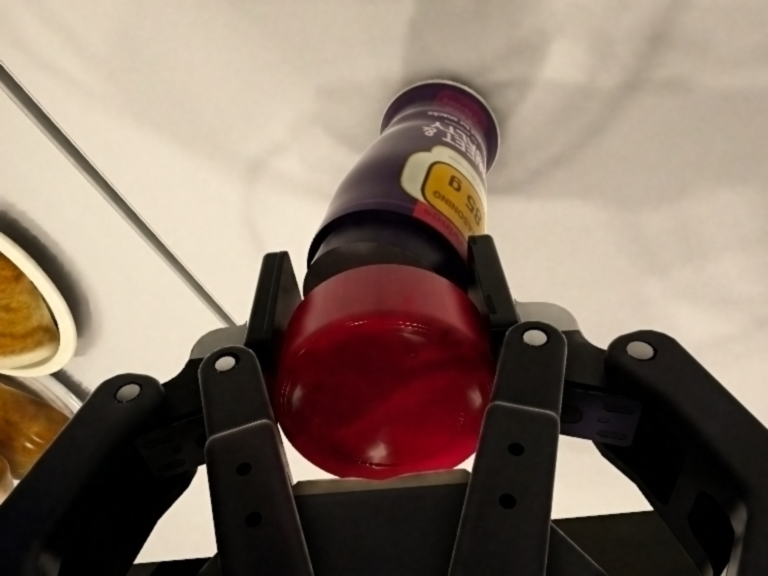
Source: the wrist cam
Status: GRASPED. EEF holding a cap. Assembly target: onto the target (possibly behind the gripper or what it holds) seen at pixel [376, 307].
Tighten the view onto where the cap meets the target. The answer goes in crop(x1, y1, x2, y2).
crop(220, 150, 550, 480)
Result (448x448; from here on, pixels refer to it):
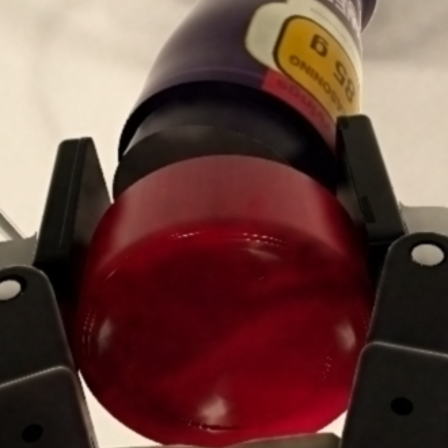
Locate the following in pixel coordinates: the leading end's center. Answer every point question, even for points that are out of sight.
(225, 275)
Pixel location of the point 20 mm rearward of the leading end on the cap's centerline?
(227, 350)
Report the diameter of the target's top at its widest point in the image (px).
212 px
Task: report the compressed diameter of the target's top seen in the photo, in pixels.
154 px
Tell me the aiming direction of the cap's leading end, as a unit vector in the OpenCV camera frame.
[-0.01, -0.50, 0.86]
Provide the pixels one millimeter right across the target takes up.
5.0
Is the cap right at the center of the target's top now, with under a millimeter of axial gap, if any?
No
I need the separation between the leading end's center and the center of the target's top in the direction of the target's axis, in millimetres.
15.6 mm
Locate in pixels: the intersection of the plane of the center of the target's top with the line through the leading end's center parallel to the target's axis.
(243, 220)
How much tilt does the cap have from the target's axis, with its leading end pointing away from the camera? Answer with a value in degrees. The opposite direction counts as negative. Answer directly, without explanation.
13
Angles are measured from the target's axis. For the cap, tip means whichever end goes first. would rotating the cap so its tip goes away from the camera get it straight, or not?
no
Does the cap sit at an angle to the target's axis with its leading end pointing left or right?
Left
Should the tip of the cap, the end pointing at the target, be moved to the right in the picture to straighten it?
Yes
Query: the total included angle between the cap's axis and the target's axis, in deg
17°
